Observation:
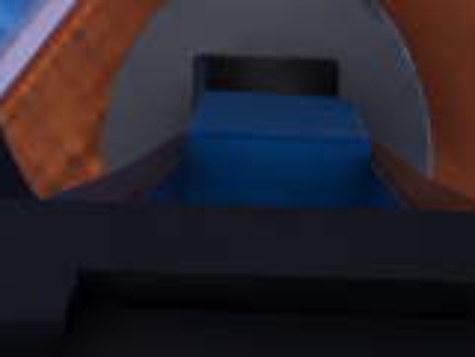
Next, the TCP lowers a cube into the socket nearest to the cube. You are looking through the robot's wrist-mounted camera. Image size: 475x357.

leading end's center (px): (274, 182)
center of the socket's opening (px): (263, 140)
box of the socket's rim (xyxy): [186, 54, 339, 233]
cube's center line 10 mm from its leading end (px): (274, 201)
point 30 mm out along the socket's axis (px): (244, 195)
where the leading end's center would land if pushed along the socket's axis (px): (278, 168)
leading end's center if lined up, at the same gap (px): (259, 153)

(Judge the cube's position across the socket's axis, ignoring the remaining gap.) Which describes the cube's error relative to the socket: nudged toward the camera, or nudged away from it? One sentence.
It's nudged away from the camera.

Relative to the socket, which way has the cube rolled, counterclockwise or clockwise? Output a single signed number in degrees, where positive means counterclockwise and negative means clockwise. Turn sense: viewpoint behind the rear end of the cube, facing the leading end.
-2

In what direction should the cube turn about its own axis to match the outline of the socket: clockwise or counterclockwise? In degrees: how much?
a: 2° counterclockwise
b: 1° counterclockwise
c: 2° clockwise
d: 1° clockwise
a
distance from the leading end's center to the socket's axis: 5.5 mm
